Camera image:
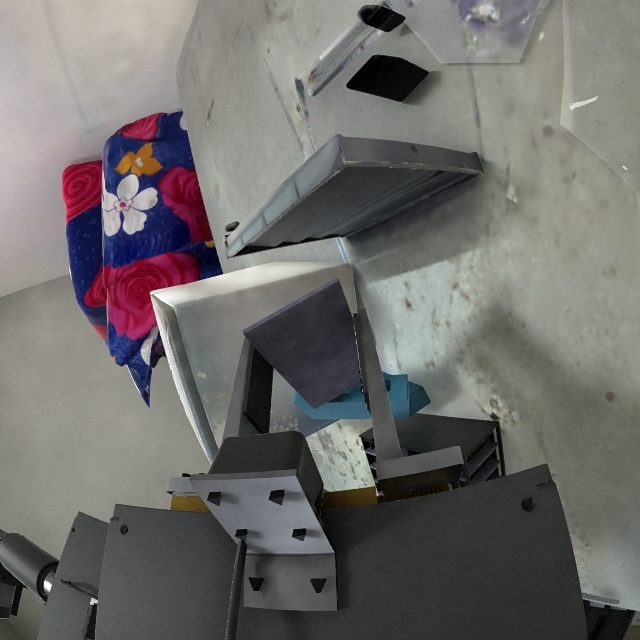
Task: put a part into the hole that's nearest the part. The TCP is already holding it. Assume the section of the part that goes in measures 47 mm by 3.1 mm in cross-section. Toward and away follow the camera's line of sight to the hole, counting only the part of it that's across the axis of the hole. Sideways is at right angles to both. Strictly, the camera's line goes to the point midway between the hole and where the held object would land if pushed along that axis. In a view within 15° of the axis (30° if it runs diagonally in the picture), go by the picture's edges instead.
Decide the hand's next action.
Turn the part 30.0 degrees clockwise, as seen from its rear end. Move the part 8 mm to the right. Then guide it straight in.

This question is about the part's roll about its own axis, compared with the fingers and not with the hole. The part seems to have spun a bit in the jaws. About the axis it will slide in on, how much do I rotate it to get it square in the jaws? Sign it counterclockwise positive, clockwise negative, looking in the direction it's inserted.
-20.7°

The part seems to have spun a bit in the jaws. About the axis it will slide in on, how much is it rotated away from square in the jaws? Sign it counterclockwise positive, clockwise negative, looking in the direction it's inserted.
20.7°

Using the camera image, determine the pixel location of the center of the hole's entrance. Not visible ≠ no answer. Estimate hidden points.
(353, 387)

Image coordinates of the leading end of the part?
(342, 392)

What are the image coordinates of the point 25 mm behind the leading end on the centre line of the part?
(334, 379)

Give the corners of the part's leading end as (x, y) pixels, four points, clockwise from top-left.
(312, 406), (370, 374), (372, 377), (314, 410)

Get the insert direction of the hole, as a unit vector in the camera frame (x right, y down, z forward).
[0.26, 0.51, 0.82]

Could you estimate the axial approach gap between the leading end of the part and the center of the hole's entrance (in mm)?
2

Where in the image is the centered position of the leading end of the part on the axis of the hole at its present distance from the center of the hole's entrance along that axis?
(352, 386)

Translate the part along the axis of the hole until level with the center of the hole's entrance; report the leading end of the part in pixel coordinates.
(343, 392)

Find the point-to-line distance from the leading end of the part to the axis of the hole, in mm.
8
